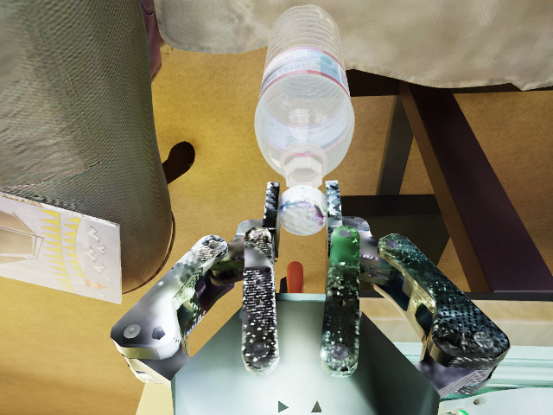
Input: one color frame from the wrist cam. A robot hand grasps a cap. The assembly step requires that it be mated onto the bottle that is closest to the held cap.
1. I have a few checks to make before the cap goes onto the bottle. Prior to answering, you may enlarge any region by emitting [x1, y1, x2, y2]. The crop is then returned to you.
[270, 150, 370, 250]
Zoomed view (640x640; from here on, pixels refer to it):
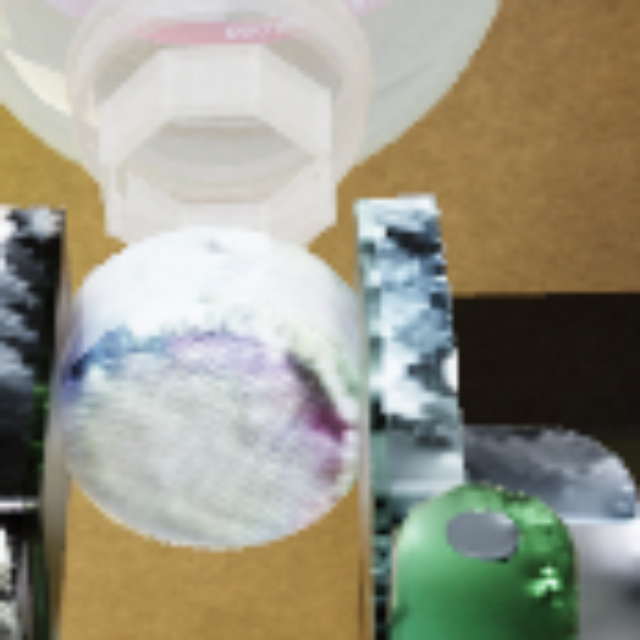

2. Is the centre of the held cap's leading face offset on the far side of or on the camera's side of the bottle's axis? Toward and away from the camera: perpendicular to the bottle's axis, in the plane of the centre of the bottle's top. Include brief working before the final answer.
Leading end at [214, 357], bottle at [217, 191]
Gap along the axis ≈ 14.2 mm
Pushed straight on, it lands at [215, 241]
Its miss has a component of 50.0 px away from the camera
Scale that way ≈ 8.32 px/mm
Offset = 50.0 / 8.32 = 6.0 mm
So: Far side

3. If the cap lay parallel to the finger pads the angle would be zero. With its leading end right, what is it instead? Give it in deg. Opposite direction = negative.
0

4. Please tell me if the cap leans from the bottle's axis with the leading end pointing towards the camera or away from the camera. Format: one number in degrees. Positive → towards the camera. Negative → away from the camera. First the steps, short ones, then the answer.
If it were straight, the cap would be seen about 46° from end-on
It's seen about 37° from end-on
Its rear end leans 46 - 37 = 9° towards the camera, so its leading end points away from the camera
So: -9

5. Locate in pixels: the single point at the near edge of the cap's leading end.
[215, 225]

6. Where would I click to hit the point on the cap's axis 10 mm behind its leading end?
[213, 430]

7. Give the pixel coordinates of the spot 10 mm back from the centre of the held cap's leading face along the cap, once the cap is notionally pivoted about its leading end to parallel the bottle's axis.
[214, 445]
